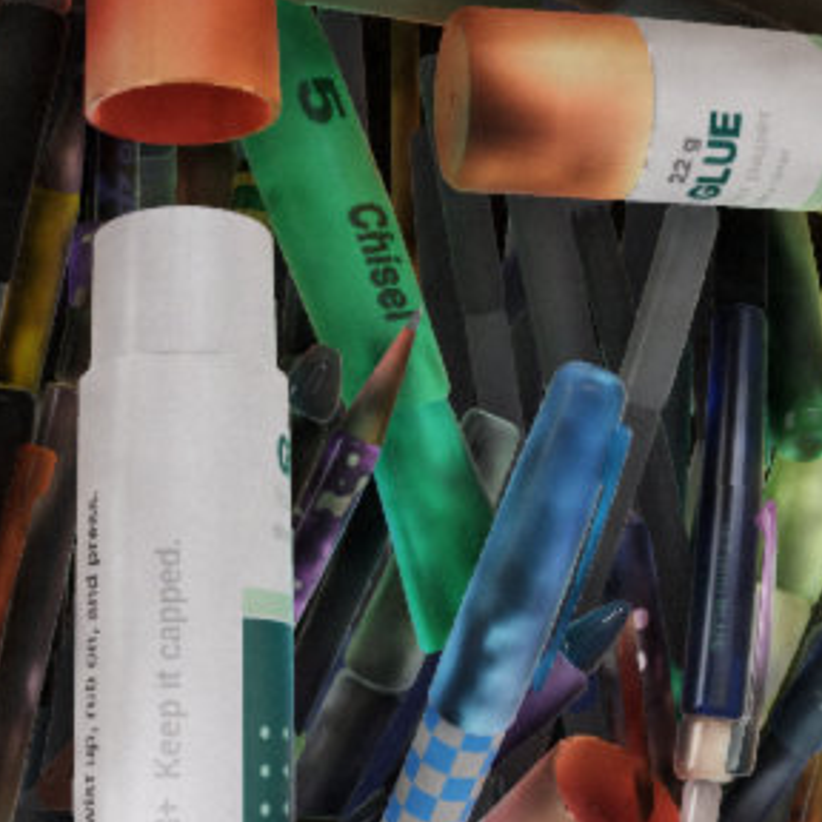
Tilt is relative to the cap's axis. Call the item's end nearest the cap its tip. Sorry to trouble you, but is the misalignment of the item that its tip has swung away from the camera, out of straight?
Yes
